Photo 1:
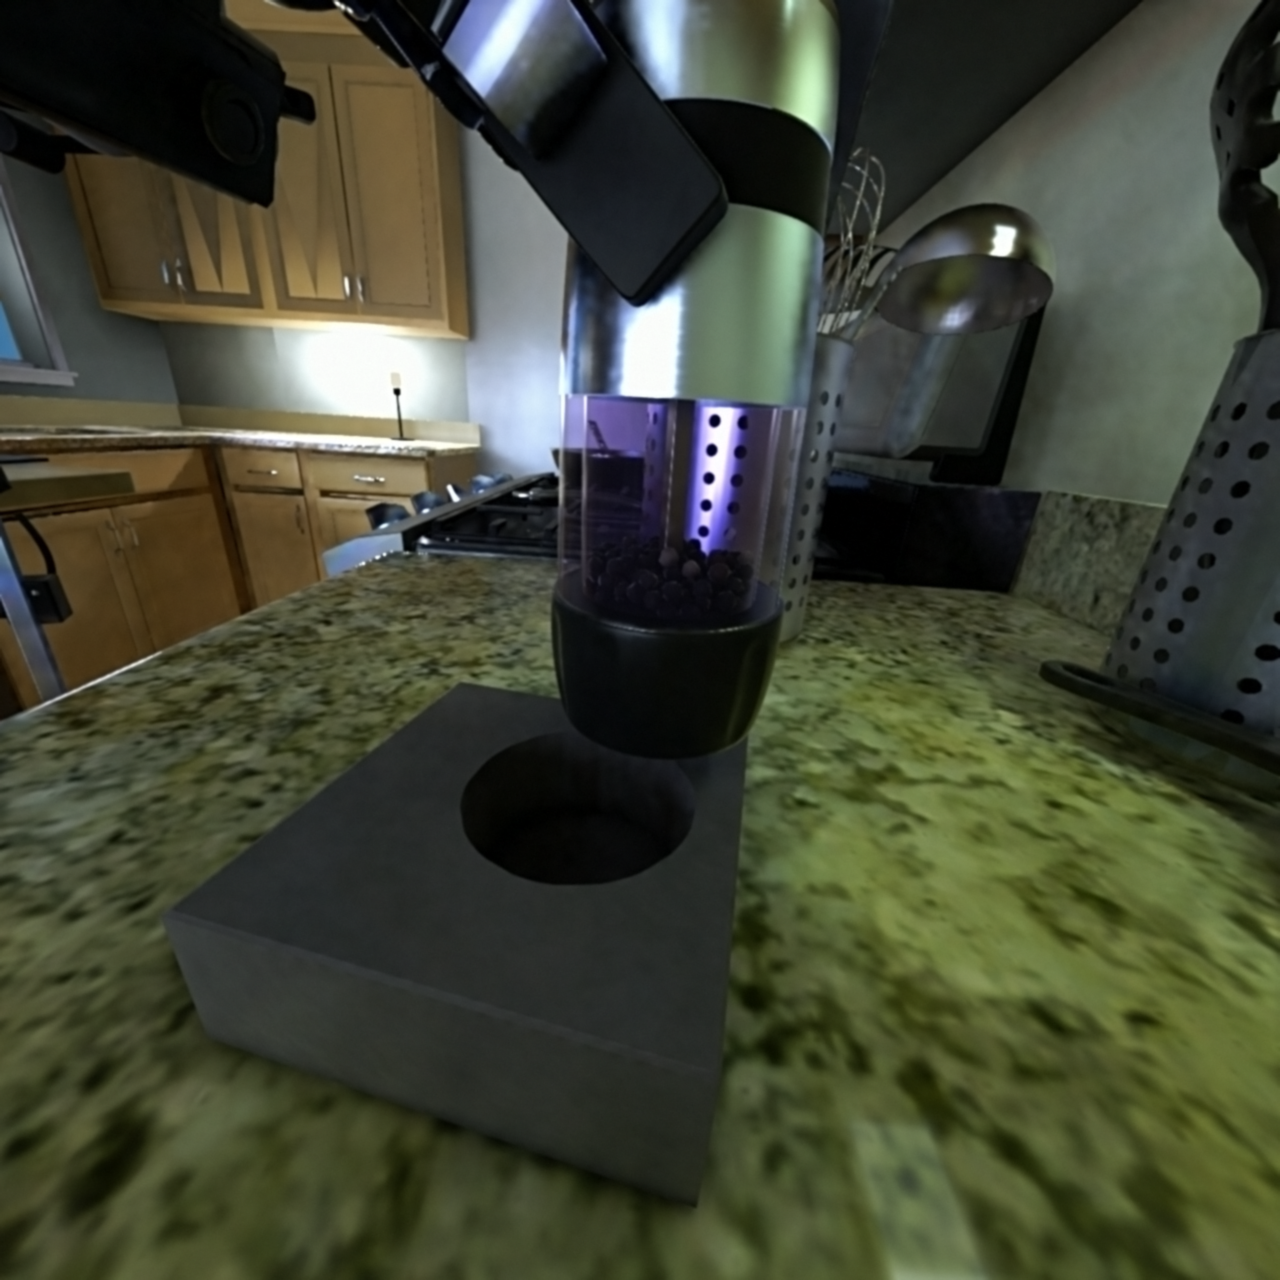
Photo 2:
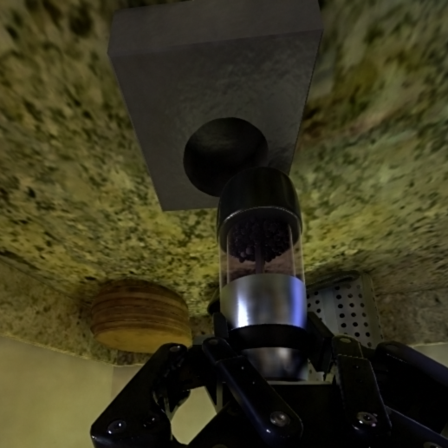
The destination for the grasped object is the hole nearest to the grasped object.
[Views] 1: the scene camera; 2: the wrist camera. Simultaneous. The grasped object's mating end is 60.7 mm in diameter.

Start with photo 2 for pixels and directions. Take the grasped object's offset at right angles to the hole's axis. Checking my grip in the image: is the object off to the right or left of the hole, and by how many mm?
Right, 21.0 mm
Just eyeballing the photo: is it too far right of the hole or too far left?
It's too far right.
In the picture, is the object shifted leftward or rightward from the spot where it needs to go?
It's shifted rightward.
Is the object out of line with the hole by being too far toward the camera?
No
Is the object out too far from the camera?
Yes
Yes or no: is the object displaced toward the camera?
No
